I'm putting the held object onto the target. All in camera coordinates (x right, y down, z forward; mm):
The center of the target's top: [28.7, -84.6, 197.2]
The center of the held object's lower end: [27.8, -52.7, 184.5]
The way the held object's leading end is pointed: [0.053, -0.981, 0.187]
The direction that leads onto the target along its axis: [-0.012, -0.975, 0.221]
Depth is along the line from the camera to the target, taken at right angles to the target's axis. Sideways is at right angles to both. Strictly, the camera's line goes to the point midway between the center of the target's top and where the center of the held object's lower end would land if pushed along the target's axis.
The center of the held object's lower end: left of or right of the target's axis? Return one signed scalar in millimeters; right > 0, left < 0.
0

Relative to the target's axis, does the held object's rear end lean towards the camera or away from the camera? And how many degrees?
1° away

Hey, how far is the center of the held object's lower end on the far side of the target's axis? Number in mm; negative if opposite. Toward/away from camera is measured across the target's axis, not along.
-5

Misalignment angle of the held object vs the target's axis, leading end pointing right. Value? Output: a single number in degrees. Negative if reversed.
4
